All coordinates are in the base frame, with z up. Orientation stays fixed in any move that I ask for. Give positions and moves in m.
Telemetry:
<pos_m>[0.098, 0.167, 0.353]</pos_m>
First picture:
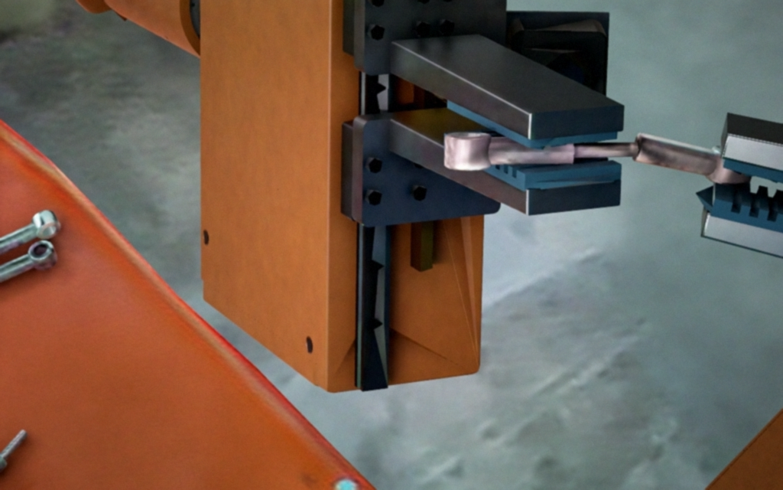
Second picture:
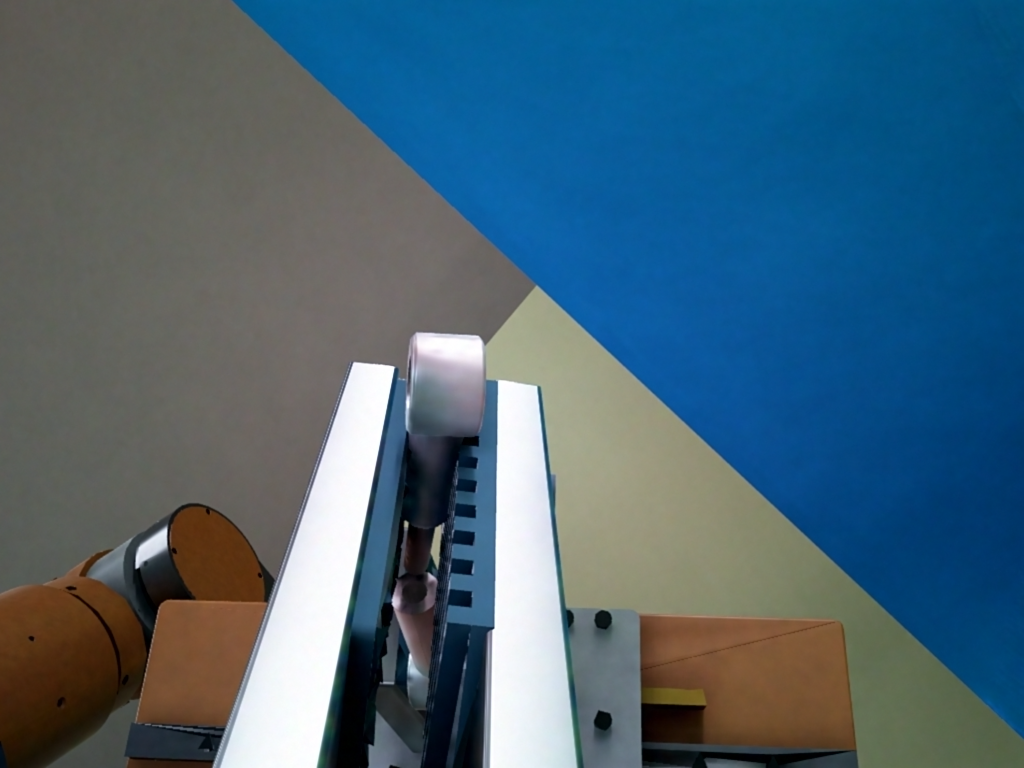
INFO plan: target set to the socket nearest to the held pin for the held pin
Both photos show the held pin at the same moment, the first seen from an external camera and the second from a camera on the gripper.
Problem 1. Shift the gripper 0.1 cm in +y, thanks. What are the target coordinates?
[0.098, 0.168, 0.353]
